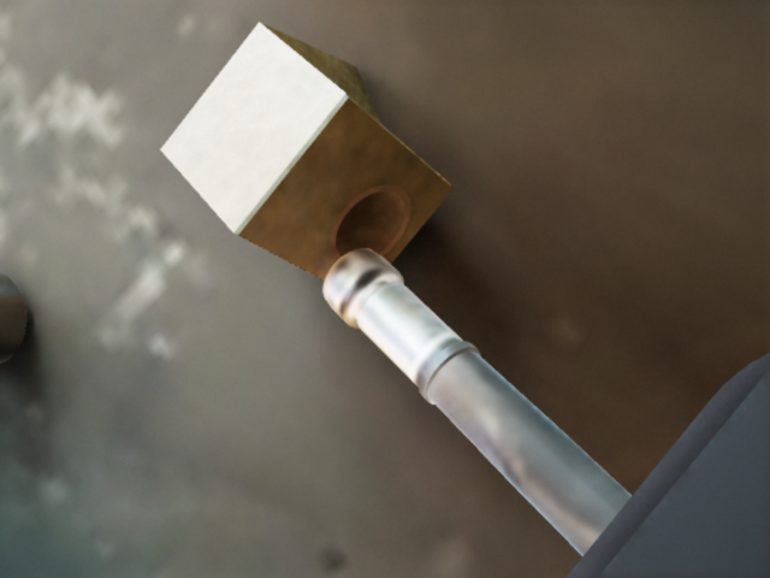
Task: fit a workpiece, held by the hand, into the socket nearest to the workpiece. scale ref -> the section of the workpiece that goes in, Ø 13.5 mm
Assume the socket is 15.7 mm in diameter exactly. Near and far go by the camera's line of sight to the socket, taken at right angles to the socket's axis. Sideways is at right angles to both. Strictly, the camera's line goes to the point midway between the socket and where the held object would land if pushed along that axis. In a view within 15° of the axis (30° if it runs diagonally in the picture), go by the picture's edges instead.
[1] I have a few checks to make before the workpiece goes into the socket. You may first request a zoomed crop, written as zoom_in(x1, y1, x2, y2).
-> zoom_in(270, 120, 640, 490)
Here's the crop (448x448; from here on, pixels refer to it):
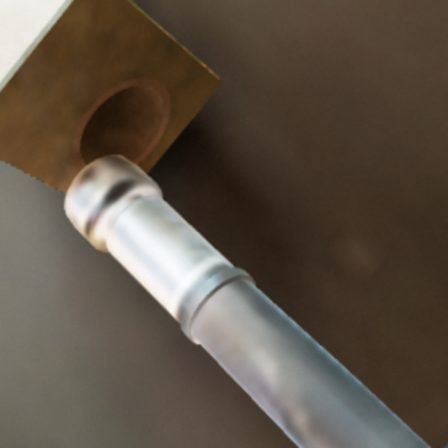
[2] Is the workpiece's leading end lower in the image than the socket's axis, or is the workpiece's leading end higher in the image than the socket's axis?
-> lower
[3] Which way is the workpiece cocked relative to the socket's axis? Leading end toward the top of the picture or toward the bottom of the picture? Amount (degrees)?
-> 1 degree down
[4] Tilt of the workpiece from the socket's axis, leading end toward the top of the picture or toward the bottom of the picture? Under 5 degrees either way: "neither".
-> neither
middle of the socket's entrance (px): (122, 129)
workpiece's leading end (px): (95, 185)
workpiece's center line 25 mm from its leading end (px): (194, 282)
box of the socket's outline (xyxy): [79, 85, 164, 172]
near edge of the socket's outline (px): (100, 105)
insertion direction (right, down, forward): [-0.58, -0.58, 0.57]
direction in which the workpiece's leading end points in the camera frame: [-0.59, -0.56, 0.58]
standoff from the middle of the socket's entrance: 1 mm
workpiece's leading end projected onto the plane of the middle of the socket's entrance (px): (90, 181)
